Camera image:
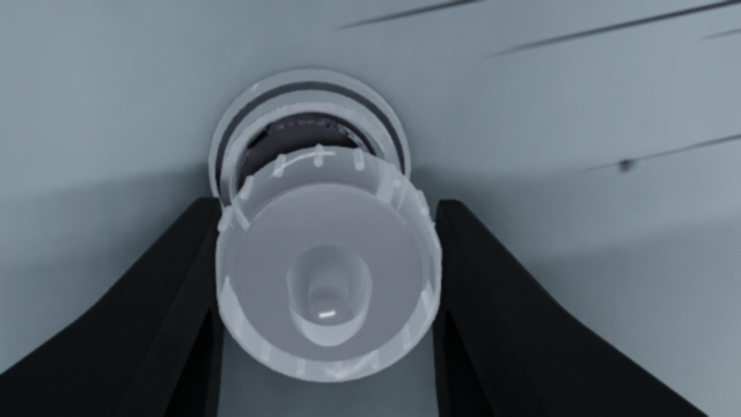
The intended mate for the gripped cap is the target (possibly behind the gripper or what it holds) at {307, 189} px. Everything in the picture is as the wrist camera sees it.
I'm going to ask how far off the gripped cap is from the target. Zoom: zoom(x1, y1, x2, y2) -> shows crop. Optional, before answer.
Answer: zoom(130, 17, 530, 417)
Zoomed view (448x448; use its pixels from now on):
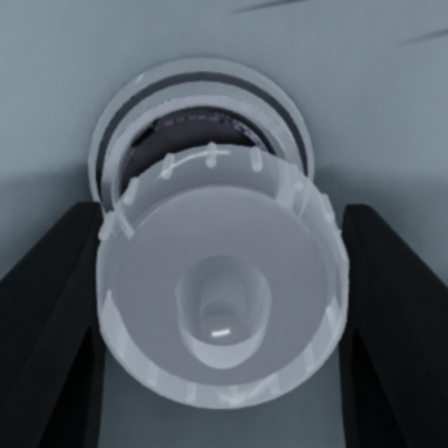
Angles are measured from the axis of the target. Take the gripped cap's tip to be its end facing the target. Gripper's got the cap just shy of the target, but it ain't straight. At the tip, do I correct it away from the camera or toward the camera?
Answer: Toward
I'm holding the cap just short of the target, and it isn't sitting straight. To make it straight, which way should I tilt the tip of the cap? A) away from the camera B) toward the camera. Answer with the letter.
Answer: B
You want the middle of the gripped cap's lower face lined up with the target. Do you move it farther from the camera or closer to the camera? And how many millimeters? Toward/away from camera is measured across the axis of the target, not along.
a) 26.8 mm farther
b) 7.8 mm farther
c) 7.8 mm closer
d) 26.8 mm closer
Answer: c
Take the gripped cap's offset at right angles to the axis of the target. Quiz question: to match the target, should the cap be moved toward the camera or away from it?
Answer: Toward it
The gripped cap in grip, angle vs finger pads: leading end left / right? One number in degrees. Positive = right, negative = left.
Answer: 0
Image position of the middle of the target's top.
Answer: (198, 193)
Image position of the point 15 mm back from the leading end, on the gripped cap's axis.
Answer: (222, 308)
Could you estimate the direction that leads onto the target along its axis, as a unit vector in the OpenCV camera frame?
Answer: [-0.10, -0.44, 0.89]
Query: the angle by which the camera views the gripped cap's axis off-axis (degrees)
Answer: 21
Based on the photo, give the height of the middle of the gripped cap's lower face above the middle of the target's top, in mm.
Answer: 3.7
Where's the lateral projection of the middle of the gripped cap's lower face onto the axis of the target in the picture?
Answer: (199, 206)
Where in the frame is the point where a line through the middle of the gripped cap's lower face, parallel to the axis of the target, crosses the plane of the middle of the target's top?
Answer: (221, 246)
